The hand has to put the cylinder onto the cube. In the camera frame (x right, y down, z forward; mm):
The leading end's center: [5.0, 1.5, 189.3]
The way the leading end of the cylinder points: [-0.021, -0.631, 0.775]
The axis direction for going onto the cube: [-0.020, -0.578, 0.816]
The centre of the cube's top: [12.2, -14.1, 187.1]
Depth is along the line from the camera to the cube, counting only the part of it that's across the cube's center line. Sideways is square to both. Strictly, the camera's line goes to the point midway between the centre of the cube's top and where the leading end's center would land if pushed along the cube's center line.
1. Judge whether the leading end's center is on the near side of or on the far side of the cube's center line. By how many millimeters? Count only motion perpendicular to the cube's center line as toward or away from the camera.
13.1 mm to the far side

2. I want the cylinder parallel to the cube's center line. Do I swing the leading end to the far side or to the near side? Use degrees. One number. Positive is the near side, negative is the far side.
-4

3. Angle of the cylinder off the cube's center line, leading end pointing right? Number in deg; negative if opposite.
0

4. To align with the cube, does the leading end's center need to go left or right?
Right
